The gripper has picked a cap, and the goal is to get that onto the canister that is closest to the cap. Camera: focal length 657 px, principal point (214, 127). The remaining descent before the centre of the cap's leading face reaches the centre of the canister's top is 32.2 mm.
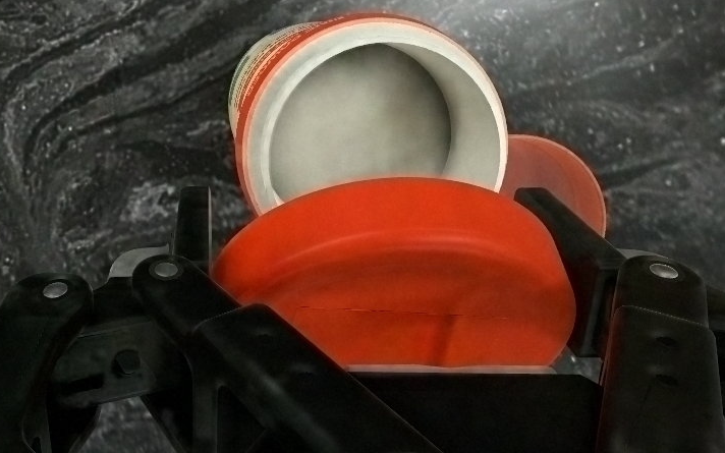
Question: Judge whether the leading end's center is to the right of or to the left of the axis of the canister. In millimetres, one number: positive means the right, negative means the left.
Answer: -10
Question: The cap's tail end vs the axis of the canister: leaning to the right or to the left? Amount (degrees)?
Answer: left, 1.0 deg
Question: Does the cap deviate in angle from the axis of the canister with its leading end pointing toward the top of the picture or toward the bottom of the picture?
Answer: up
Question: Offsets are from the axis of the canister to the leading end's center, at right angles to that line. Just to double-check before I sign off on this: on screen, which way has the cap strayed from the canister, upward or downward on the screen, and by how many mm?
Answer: Downward, 23 mm
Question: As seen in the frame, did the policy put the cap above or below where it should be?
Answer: Below
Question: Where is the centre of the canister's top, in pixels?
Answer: (384, 159)
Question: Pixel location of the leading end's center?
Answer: (376, 291)
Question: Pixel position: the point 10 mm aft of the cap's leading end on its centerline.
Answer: (384, 333)
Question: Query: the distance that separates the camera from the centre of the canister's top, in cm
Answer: 17.8 cm
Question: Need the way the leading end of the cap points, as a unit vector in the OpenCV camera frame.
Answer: [0.01, -0.68, 0.74]
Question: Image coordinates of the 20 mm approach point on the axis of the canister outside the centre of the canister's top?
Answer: (407, 174)
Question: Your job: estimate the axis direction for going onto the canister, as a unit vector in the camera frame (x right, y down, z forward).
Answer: [-0.01, -0.13, 0.99]
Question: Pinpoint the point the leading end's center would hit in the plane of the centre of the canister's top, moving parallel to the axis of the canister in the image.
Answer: (345, 245)
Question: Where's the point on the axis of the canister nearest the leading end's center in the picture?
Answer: (424, 186)
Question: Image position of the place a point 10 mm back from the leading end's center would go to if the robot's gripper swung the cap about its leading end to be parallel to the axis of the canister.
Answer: (388, 310)
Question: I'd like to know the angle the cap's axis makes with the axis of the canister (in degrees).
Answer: 34.8 deg
